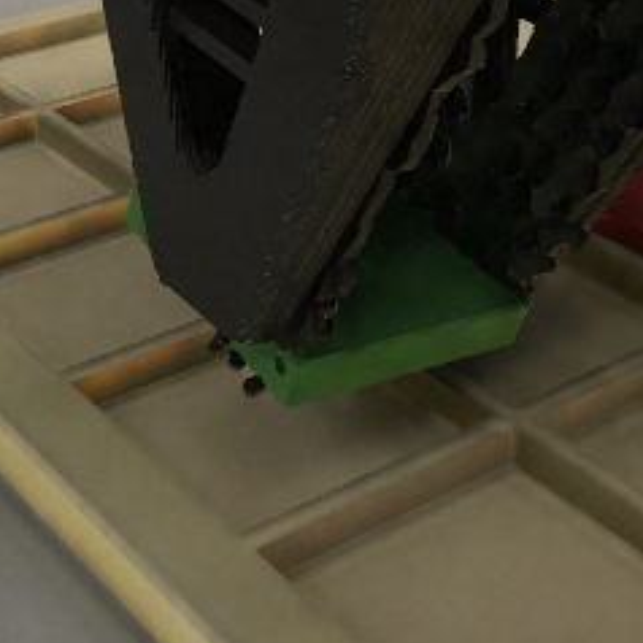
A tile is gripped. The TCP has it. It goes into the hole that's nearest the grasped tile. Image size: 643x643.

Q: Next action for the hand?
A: Swing the tile's top 16° left and 8° farther from the camera, pivoting on its leading end. Shift the tile 4 mm left and 3 mm closer to the camera. Then guide it straight in.
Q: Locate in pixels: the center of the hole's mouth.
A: (275, 399)
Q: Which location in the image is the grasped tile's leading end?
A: (316, 281)
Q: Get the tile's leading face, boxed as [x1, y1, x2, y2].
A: [120, 177, 515, 411]
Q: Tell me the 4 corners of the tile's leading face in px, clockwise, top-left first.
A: (120, 219), (342, 177), (515, 344), (284, 411)
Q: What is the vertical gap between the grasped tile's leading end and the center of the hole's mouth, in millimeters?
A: 10
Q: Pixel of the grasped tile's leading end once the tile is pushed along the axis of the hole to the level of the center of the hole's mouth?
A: (318, 380)
